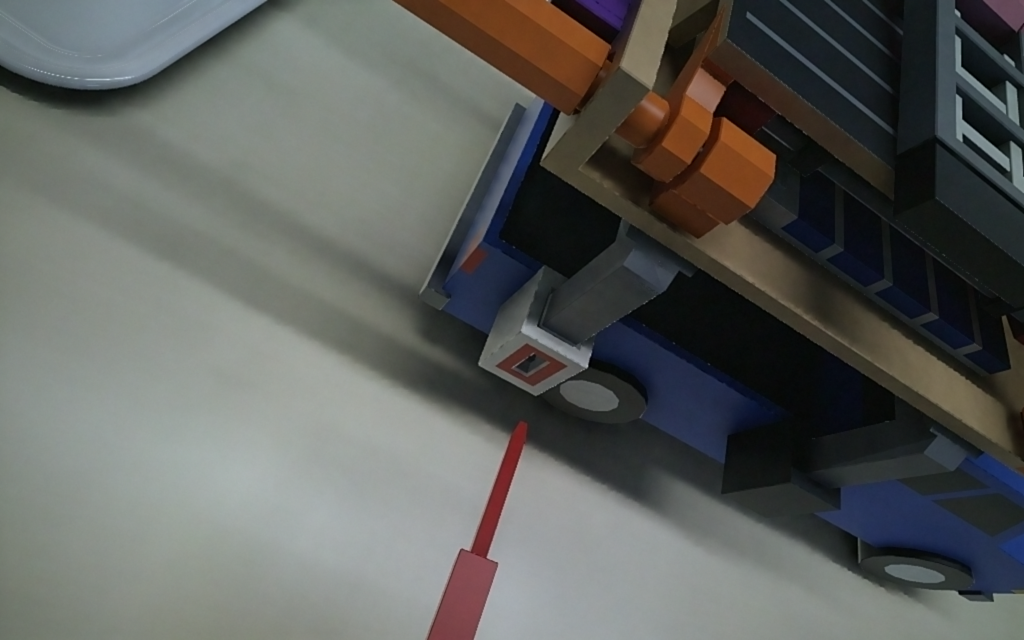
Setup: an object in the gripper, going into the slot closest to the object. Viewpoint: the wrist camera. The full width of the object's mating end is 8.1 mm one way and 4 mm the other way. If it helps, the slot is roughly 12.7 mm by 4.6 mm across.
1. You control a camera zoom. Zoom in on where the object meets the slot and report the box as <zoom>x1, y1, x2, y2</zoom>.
<zoom>410, 260, 690, 540</zoom>
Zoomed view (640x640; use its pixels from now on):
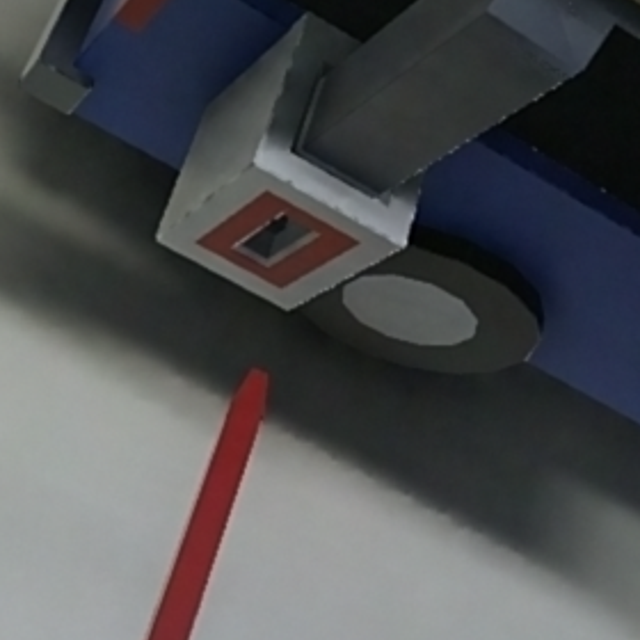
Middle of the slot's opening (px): (274, 242)
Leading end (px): (256, 378)
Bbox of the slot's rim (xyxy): [235, 216, 317, 266]
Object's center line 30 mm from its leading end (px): (168, 627)
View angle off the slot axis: 62 degrees
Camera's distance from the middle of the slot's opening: 17.0 cm
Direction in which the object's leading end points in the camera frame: [0.32, -0.80, 0.51]
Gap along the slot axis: 19.6 mm
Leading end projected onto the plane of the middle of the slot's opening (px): (303, 242)
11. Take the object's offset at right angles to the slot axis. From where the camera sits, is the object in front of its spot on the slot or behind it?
in front
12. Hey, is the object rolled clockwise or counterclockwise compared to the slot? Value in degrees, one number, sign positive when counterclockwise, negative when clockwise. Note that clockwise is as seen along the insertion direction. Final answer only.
18
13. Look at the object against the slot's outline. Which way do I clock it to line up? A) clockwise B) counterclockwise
A
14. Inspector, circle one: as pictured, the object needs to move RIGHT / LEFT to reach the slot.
Left
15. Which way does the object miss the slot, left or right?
right
